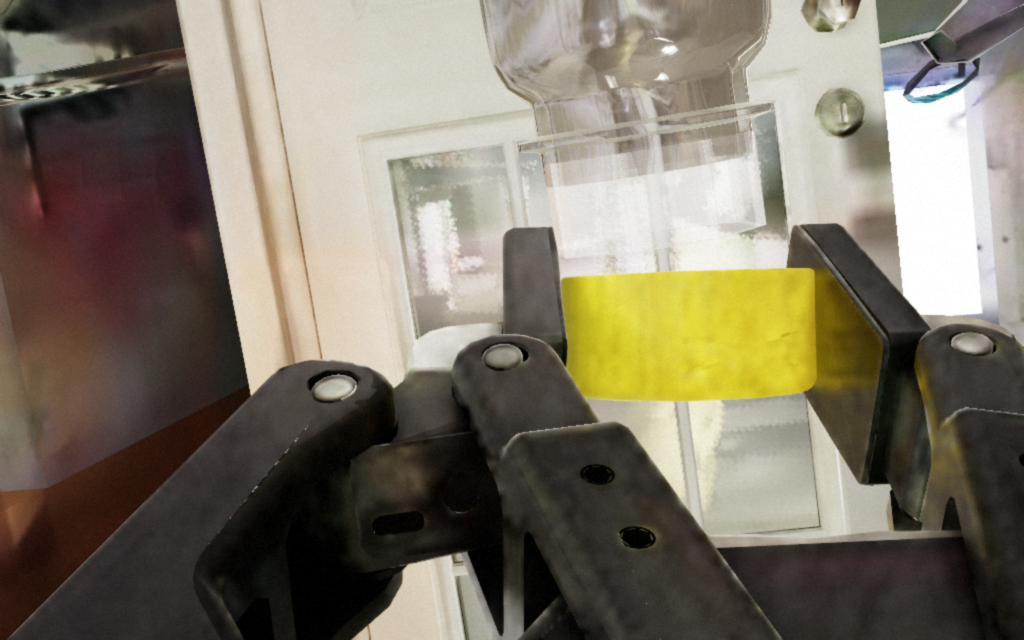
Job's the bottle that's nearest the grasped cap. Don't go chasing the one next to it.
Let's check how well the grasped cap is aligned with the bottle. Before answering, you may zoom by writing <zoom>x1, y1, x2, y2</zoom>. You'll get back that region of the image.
<zoom>400, 0, 900, 500</zoom>
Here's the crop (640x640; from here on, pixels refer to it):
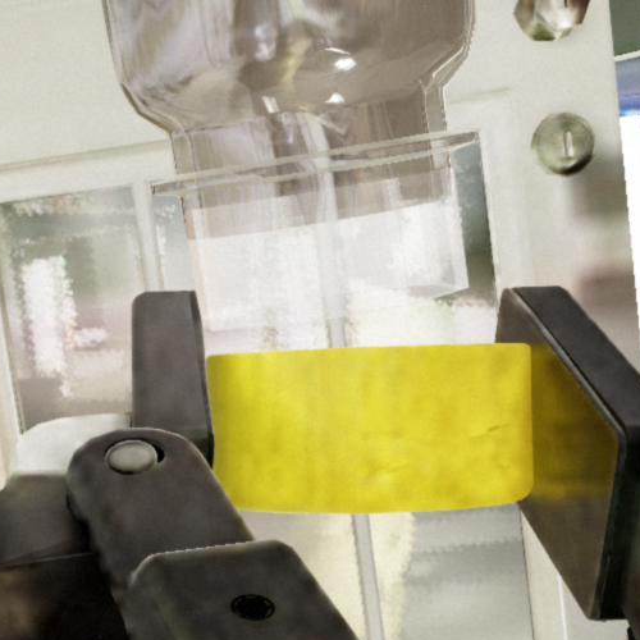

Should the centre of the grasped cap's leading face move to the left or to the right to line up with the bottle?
left

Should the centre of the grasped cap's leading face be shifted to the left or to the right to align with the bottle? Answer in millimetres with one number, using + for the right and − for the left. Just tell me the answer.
-3.0

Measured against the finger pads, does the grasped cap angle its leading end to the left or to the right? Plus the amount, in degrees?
left, 1°

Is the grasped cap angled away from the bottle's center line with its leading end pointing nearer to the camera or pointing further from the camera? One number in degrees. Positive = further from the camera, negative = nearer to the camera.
8

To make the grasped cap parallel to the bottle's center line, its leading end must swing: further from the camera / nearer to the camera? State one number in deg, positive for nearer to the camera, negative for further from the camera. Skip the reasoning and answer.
8

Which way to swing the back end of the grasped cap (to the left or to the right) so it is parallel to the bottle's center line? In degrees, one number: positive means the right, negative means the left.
6

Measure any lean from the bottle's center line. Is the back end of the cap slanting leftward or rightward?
It slants leftward.

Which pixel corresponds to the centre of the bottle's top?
(331, 307)

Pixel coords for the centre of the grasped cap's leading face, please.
(365, 350)

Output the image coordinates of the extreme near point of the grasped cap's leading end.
(369, 346)

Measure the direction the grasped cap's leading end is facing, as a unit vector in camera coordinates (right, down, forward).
[-0.03, -1.00, -0.02]

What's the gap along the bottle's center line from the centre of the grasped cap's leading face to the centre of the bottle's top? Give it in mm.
5.1 mm

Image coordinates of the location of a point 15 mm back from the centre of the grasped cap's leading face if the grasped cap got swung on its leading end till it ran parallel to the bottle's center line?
(383, 485)

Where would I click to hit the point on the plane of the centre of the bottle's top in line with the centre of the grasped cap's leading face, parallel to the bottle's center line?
(359, 303)
